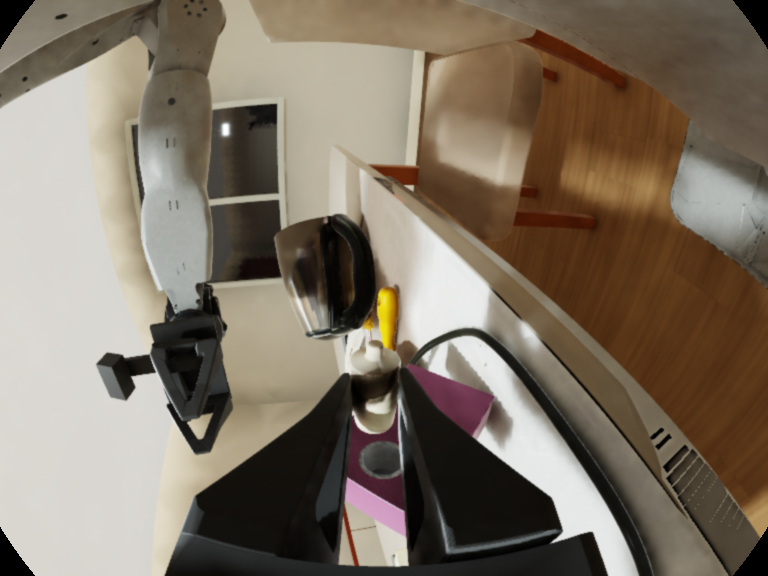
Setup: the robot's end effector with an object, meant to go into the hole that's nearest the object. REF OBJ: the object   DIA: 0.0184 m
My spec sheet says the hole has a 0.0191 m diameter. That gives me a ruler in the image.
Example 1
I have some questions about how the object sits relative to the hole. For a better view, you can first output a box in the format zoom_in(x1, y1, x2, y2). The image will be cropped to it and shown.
zoom_in(300, 280, 490, 470)
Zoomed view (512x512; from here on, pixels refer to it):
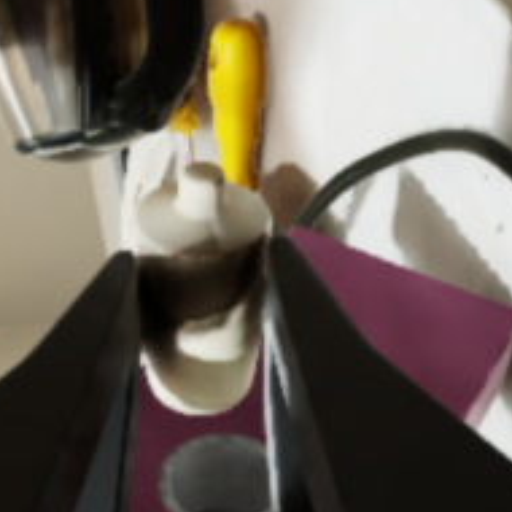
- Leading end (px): [200, 379]
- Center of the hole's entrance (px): [224, 482]
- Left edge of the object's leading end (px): [148, 377]
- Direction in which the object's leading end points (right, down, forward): [-0.03, 0.92, 0.39]
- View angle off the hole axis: 35°
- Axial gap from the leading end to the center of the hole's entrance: 30.4 mm
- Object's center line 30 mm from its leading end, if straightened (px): [202, 226]
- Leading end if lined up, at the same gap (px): [229, 371]
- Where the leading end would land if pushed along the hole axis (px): [198, 490]
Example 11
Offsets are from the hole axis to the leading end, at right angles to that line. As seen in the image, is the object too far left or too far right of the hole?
Too far left
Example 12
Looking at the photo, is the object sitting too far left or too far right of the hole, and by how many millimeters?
Too far left, 4.5 mm
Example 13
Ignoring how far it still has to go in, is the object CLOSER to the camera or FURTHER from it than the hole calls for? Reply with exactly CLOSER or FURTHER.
CLOSER
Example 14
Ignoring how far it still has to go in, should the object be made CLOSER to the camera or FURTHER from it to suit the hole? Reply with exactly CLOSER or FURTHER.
FURTHER
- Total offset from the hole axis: 4.9 mm
